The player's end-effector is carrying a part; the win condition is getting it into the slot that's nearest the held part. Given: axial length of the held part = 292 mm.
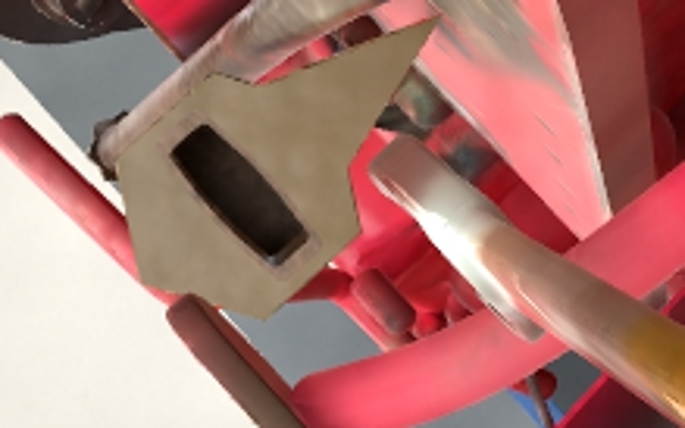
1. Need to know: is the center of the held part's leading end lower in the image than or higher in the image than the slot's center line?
higher
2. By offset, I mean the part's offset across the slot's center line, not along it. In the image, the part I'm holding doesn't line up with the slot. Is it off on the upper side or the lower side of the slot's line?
upper
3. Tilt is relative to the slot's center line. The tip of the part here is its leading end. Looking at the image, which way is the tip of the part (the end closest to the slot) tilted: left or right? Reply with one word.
left
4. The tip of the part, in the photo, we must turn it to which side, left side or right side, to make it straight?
right
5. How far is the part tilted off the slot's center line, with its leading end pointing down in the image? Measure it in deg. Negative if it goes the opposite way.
-3
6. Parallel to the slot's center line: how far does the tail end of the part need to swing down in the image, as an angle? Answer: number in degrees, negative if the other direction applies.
-3
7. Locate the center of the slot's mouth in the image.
(239, 195)
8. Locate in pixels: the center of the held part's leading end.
(447, 225)
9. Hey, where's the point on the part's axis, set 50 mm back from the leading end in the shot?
(528, 277)
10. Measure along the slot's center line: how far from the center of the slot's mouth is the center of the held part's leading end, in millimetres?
Hard to tell from nearly end-on: about 194 to 246 mm. A look from the side would help.
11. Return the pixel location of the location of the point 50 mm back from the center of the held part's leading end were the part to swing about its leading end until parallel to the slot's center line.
(493, 255)
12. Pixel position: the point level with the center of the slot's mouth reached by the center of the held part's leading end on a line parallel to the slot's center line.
(350, 162)
